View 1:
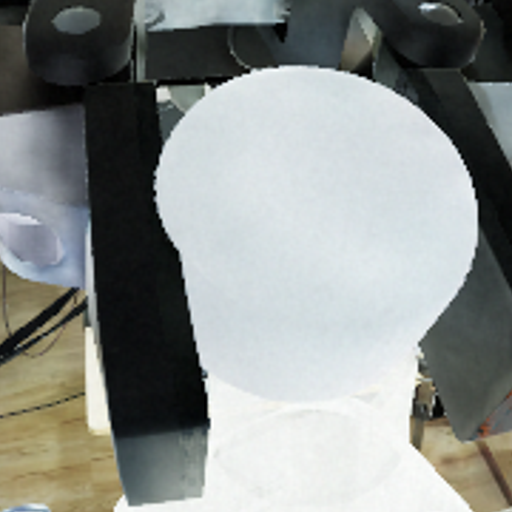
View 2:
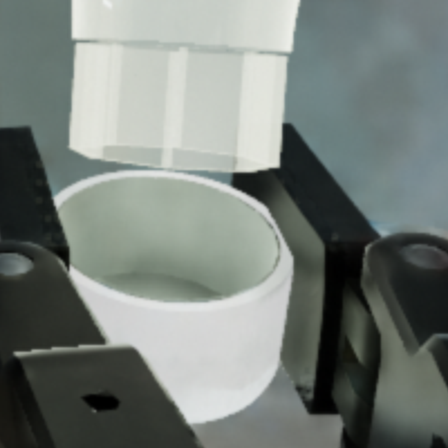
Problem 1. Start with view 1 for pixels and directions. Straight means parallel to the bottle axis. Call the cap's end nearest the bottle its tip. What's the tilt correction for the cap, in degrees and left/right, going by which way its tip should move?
10° right
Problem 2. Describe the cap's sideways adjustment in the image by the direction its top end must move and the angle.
Left, 10°
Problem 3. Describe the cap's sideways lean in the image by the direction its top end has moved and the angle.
Right, 10°
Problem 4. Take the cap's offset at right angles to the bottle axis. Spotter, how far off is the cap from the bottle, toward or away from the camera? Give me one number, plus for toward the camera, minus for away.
-2 mm
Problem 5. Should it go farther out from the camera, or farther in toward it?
Farther in toward the camera, 2 mm.
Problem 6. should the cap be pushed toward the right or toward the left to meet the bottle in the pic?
toward the right
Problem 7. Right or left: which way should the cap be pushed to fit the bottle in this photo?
It should be pushed to the right.
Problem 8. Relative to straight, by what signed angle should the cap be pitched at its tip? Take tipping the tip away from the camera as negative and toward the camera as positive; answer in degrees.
+21°
